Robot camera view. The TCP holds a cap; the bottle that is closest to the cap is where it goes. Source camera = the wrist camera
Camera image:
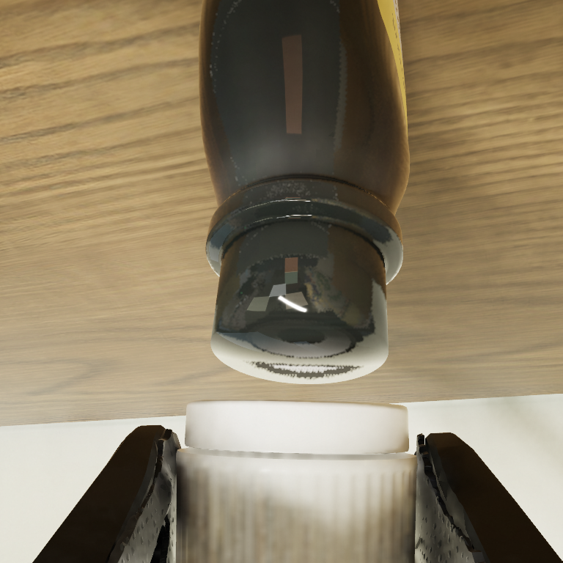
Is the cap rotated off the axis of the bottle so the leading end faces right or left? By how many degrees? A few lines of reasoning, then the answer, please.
Leading end at x=296, y=403
10 mm back along its center line: x=295, y=482
If it were straight, that would be at x=293, y=481
The difference has a component of 2.7 px right
At about 7.91 px/mm, that's 2.7 / 7.91 = 0.3 mm
Its back end leans asin(0.3 / 10) = 2° that way, so its leading end points left
Answer: 2 degrees left

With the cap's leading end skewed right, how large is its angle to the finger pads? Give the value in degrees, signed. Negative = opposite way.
1

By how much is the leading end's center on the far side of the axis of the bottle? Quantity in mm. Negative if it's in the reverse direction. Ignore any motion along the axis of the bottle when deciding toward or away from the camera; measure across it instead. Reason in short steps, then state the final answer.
Leading end at x=296, y=403, bottle at x=298, y=352
Gap along the axis ≈ 6.6 mm
Pushed straight on, it lands at x=299, y=357
Its miss has a component of 5.4 px away from the camera
Scale that way ≈ 2.92 px/mm
Offset = 5.4 / 2.92 = 1.8 mm
Answer: 1.8

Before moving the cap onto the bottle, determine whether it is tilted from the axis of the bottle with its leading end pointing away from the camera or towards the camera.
Towards
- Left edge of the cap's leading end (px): x=188, y=401
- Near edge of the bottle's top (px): x=300, y=310
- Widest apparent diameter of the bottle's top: 180 px
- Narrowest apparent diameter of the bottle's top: 72 px
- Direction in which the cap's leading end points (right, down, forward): [0.02, -0.97, 0.24]
